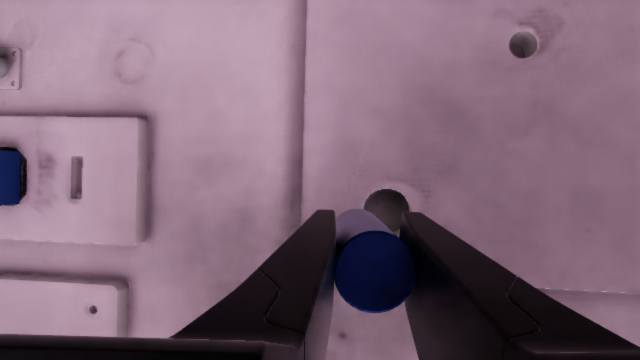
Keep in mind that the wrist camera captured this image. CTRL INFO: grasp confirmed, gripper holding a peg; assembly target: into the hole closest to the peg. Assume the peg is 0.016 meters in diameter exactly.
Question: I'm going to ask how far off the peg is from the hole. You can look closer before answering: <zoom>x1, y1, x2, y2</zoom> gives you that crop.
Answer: <zoom>290, 90, 490, 290</zoom>
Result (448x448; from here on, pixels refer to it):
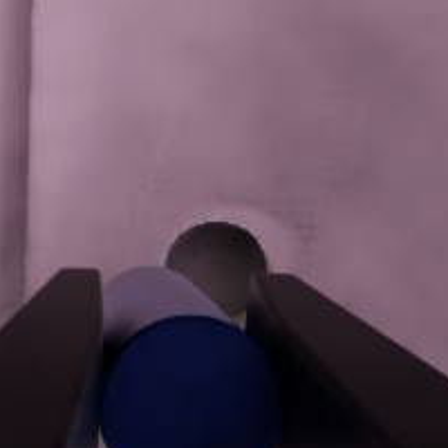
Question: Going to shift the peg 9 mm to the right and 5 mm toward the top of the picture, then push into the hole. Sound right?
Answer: Not yet. Swing the peg's rear end 7° to the left, pivoting on its leading end. Then make that move, and guide it straight in.
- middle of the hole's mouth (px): x=216, y=275
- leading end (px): x=148, y=326
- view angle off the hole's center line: 4°
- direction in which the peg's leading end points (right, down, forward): [0.00, -0.03, 1.00]
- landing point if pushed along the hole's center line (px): x=157, y=304
